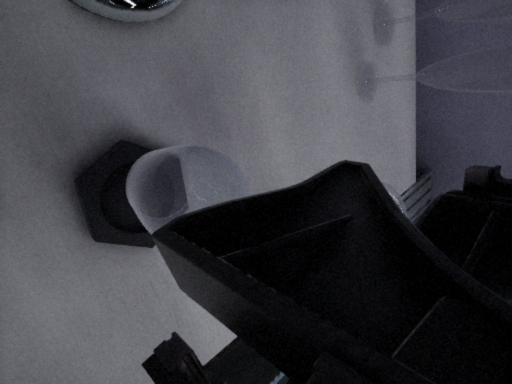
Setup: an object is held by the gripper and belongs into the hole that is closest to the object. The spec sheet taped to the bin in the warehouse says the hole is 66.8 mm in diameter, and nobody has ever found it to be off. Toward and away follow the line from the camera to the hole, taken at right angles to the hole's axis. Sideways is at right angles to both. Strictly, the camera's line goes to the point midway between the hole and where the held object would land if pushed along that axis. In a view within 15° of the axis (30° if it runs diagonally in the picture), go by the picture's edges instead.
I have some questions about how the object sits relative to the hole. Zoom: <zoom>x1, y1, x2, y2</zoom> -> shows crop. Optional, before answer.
<zoom>40, 80, 240, 280</zoom>
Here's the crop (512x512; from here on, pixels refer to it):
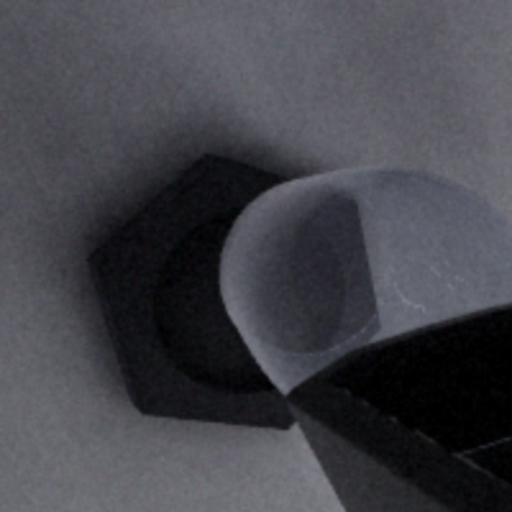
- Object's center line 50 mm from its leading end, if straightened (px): (384, 297)
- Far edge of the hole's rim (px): (335, 335)
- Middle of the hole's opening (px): (256, 301)
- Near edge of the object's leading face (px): (229, 228)
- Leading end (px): (312, 269)
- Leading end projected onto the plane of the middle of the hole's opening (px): (293, 261)
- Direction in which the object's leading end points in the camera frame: [-0.64, -0.19, 0.74]

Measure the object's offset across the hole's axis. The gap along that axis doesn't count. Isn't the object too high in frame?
Yes

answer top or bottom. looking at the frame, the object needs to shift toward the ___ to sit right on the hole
bottom

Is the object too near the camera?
No

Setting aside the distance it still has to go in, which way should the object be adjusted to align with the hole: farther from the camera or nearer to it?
Nearer
